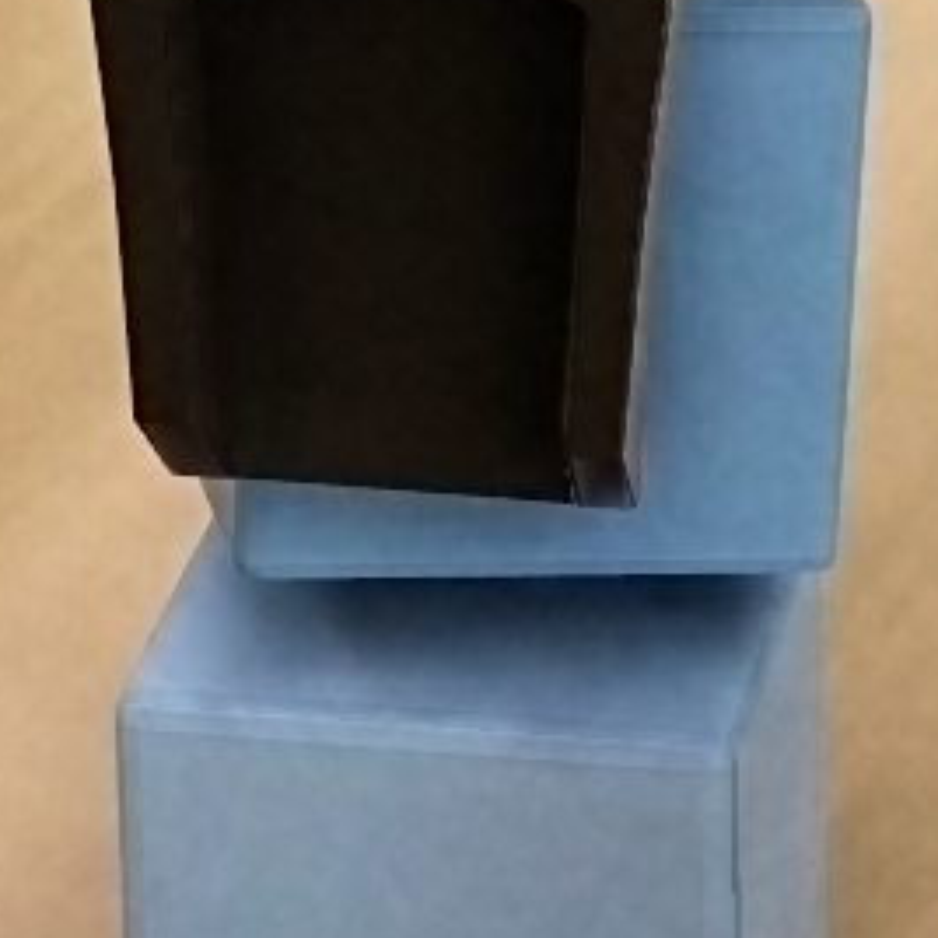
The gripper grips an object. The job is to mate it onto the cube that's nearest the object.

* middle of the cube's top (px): (475, 586)
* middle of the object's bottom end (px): (486, 465)
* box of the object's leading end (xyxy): [145, 358, 845, 581]
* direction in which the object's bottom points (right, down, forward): [-0.05, 0.95, 0.32]
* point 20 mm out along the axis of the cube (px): (470, 188)
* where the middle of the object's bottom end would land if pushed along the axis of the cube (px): (487, 531)
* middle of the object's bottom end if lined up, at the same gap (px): (474, 520)
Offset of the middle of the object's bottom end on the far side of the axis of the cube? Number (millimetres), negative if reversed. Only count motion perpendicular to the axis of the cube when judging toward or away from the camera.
6.5
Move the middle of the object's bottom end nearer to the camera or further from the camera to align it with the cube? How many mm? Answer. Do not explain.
nearer, 6.5 mm
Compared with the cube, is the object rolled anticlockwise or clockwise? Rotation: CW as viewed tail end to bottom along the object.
anticlockwise
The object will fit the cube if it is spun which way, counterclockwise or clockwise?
clockwise
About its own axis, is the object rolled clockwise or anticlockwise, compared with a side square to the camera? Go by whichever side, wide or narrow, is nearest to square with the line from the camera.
anticlockwise
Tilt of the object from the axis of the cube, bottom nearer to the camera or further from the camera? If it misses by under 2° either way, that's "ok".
nearer
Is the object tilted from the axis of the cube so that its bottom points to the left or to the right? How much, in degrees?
left, 3.6°
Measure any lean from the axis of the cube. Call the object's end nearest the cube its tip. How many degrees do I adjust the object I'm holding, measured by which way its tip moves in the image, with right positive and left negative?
3.6°
